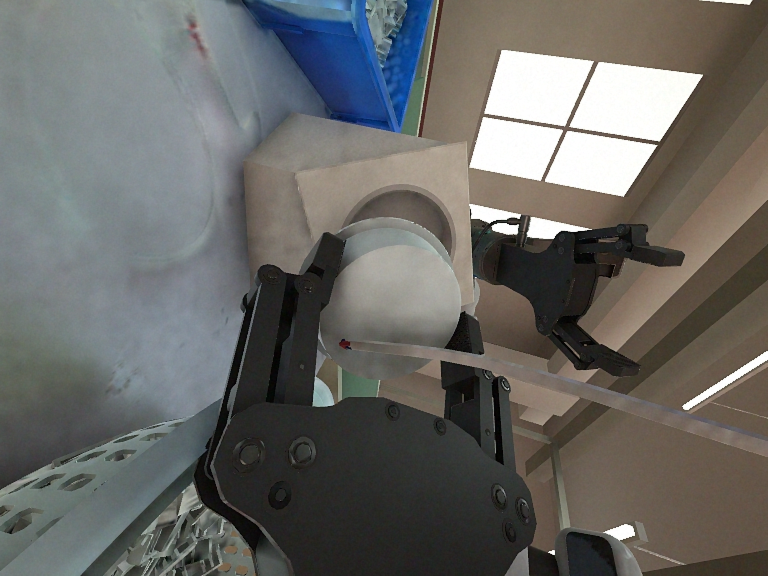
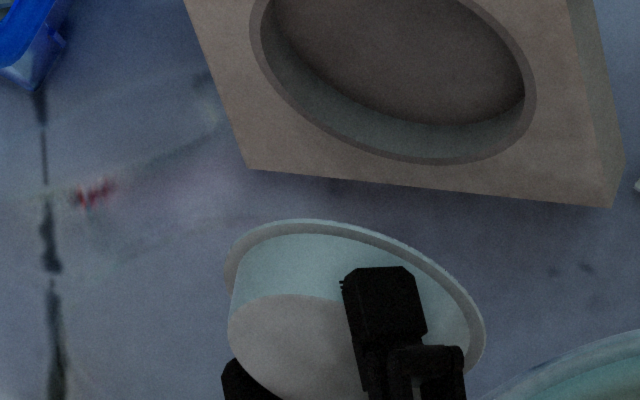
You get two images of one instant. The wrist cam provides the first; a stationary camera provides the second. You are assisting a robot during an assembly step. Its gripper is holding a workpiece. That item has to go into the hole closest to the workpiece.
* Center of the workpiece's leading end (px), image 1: [381, 298]
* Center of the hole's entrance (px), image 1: [400, 250]
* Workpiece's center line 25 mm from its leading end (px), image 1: [399, 323]
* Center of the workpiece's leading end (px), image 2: [355, 302]
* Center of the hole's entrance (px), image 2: [391, 66]
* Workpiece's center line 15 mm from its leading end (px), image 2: [338, 347]
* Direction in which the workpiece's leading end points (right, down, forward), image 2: [0.30, -0.77, 0.56]
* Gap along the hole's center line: 58.1 mm
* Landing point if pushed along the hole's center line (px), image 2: [418, 140]
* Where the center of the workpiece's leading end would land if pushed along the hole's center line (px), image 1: [355, 264]
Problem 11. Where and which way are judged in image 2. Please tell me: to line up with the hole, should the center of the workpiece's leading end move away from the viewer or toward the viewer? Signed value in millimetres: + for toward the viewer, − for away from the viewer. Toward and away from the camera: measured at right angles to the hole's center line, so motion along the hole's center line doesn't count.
26.9
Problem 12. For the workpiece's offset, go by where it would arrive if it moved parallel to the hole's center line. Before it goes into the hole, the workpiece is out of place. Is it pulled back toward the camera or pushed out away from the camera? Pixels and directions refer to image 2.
Pushed out
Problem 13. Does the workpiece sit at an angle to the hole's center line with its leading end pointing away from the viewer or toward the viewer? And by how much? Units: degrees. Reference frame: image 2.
0°
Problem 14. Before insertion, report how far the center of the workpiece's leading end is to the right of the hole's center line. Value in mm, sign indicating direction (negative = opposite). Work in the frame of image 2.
14.8
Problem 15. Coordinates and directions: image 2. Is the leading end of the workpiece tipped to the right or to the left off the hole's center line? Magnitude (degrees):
Left, 1°
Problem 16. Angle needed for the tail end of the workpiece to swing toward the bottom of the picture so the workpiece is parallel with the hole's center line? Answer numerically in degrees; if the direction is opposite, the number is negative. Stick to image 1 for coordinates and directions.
-1
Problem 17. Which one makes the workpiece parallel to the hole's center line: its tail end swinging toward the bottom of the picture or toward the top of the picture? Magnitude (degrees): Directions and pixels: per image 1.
Up, 1°
